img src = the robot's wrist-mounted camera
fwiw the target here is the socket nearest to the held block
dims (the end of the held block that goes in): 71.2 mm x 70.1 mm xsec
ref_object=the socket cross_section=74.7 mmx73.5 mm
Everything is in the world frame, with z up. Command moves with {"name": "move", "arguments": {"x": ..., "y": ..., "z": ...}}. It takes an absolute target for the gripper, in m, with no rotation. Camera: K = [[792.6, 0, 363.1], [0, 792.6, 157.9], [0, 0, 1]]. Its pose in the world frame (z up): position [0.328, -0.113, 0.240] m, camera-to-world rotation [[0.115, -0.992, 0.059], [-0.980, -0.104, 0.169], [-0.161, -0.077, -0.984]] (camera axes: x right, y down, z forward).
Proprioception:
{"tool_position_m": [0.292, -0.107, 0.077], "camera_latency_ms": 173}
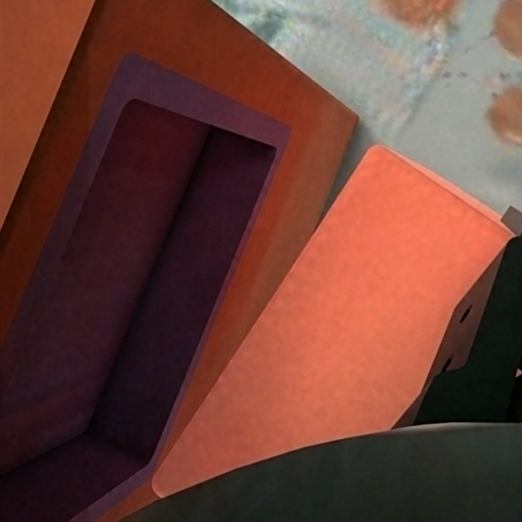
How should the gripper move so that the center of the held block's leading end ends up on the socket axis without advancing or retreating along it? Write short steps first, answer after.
Now at [0.292, -0.107, 0.077]
Move by [-0.011, 0.003, 0.033]
x: 0.292 - 0.011 = 0.281
y: -0.107 + 0.003 = -0.104
z: 0.077 + 0.033 = 0.110
So: {"name": "move", "arguments": {"x": 0.281, "y": -0.104, "z": 0.110}}
